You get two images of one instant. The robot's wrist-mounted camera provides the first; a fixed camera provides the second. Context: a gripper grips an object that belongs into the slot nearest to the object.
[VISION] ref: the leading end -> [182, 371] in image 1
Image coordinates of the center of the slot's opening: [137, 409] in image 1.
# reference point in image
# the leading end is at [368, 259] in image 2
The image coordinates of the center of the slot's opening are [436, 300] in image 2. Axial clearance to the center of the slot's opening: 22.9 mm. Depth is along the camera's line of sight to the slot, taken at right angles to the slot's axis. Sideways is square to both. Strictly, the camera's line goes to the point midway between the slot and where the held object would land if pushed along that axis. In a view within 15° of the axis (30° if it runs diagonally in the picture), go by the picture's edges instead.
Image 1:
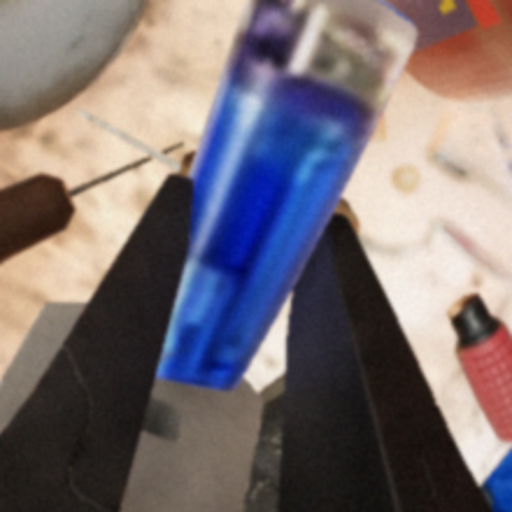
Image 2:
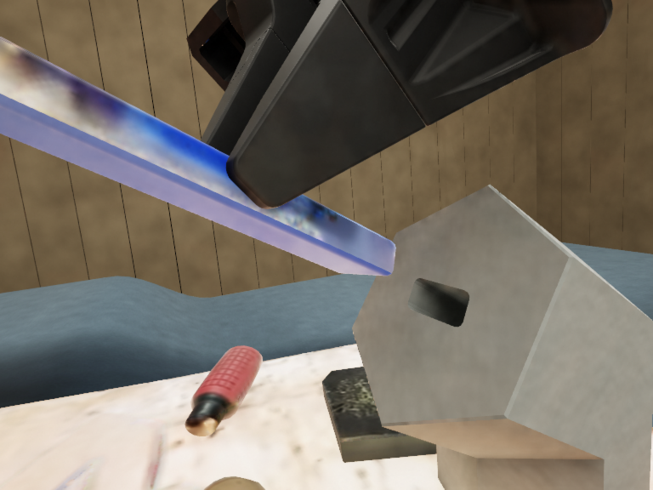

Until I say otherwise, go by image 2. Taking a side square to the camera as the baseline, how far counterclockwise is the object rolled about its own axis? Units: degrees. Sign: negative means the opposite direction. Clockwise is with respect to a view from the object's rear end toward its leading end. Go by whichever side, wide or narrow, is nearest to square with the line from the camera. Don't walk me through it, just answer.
16
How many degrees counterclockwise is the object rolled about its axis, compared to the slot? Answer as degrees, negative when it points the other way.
11
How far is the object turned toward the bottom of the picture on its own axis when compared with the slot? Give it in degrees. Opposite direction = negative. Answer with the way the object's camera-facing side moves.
-11
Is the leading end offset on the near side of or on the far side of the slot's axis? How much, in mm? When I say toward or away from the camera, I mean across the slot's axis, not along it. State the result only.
far side, 3 mm
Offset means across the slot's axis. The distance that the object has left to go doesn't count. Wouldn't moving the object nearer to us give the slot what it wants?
Yes
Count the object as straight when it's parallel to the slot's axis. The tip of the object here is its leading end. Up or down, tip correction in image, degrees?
Down 4°
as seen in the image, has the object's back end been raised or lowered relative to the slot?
it's been lowered.
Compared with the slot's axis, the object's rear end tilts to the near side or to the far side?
near side
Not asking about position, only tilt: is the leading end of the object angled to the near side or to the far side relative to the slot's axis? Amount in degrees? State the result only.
far side, 7°
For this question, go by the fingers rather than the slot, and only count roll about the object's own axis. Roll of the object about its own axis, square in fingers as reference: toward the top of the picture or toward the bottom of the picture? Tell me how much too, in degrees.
down, 1°
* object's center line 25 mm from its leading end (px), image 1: [220, 286]
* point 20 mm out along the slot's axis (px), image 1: [165, 368]
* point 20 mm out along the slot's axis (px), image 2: [382, 270]
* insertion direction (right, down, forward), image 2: [0.78, 0.43, 0.45]
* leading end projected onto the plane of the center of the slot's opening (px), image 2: [430, 294]
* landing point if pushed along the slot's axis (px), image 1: [148, 417]
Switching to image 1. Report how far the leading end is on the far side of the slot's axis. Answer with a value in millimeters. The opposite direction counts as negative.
0
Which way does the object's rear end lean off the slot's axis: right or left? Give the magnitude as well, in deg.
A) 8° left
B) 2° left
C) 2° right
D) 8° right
A
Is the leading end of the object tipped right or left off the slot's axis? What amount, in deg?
right, 8°
